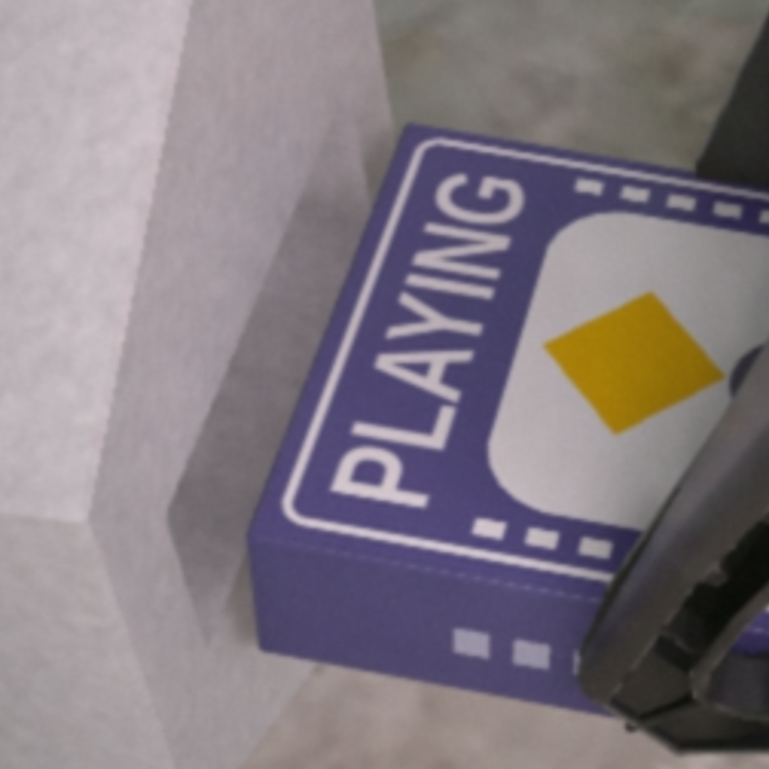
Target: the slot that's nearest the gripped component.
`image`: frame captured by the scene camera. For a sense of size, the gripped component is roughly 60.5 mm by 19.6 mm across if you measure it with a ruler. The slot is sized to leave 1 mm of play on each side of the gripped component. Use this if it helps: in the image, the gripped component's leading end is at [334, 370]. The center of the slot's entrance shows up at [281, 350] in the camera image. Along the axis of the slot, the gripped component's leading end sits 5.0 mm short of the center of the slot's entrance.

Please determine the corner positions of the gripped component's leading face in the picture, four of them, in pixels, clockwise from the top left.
[404, 118], [407, 239], [255, 653], [241, 535]
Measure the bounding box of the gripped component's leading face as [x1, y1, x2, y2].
[241, 118, 407, 653]
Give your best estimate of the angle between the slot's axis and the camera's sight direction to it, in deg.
72 deg
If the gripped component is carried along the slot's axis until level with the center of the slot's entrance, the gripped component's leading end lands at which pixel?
[290, 365]
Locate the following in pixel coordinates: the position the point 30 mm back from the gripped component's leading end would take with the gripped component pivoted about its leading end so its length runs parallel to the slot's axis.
[608, 400]
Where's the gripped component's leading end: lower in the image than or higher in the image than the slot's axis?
Lower
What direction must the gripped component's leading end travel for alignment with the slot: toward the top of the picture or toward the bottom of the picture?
Up
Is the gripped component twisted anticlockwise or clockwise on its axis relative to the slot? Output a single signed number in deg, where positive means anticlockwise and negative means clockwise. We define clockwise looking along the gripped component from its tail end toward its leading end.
0
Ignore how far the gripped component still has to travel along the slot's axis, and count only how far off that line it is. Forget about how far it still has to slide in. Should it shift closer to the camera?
Yes
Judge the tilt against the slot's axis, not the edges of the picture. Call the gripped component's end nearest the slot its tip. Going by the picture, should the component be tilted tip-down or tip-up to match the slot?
tip-down
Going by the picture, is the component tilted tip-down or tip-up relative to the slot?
tip-up
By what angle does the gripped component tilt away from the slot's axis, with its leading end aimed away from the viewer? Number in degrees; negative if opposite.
-4
